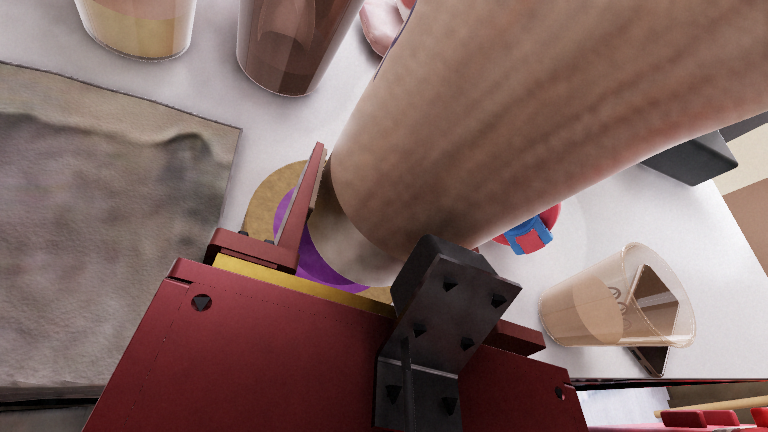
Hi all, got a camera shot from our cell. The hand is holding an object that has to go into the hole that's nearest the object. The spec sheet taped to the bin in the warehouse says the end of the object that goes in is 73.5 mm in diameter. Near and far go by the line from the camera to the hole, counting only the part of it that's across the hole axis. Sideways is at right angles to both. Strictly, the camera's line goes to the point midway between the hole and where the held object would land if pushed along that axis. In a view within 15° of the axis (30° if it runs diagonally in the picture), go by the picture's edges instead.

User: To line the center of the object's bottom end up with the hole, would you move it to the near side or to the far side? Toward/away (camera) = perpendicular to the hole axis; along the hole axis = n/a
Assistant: Far side

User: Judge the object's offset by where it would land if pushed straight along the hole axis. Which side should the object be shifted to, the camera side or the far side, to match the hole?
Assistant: The far side, 17 mm.
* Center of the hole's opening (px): [337, 232]
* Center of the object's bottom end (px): [369, 224]
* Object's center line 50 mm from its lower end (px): [418, 176]
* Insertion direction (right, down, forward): [-0.45, 0.43, 0.78]
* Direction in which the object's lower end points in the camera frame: [-0.46, 0.43, 0.78]
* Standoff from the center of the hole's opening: 55 mm
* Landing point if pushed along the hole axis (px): [334, 259]
